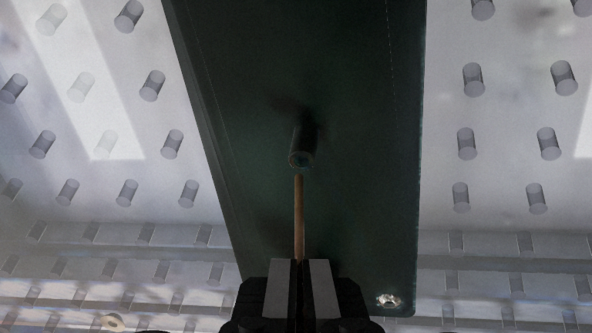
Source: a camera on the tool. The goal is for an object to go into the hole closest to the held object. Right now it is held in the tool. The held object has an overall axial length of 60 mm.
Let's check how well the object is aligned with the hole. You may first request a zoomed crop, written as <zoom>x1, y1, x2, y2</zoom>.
<zoom>220, 120, 360, 260</zoom>
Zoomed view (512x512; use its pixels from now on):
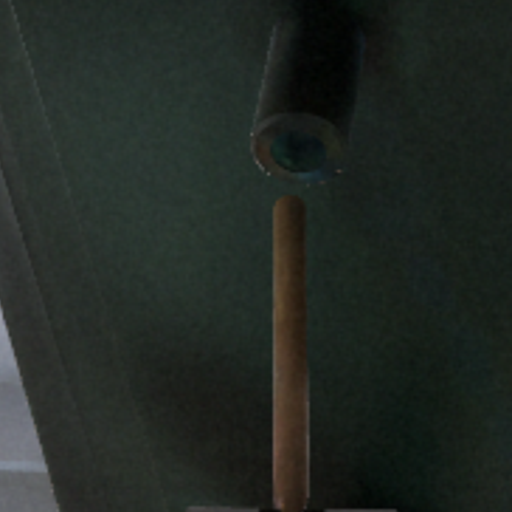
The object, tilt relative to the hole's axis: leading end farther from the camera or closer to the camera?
Closer
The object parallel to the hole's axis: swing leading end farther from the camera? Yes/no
Yes
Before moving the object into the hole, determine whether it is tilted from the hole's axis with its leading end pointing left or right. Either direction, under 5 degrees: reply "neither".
Left
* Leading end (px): (290, 204)
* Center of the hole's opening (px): (298, 152)
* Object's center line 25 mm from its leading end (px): (290, 466)
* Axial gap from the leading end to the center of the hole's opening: 6.1 mm
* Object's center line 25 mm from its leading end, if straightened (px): (245, 452)
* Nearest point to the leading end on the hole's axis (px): (289, 205)
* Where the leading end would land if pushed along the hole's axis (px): (299, 151)
